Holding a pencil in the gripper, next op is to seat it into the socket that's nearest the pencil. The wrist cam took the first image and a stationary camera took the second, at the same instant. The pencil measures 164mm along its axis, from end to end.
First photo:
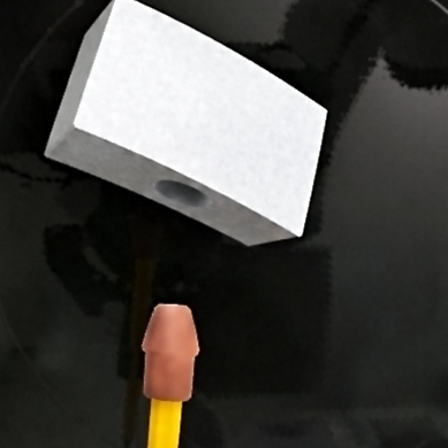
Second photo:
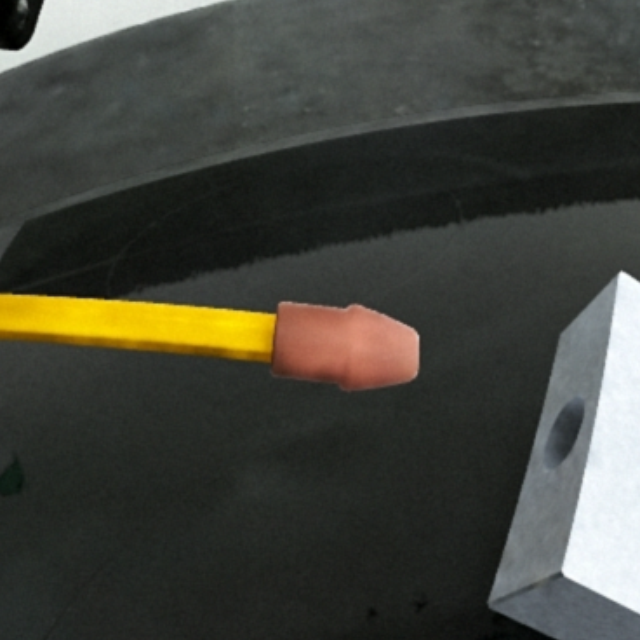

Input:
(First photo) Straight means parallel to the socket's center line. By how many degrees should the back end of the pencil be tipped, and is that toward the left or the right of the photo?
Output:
13°, toward the left.

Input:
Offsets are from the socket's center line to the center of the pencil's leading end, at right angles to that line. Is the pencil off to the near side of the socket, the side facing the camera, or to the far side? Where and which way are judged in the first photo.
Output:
near

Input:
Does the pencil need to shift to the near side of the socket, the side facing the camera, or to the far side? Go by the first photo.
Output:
far

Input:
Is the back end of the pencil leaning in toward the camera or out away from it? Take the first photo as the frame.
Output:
away

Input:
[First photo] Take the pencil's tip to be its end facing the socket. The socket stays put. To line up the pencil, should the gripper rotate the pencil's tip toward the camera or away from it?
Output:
Rotate the tip 15° away from the camera.

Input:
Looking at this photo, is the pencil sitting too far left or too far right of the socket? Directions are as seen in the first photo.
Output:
It's sitting too far right.

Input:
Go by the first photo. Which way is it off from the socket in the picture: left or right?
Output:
Right

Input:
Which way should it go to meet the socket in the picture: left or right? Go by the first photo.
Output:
Left
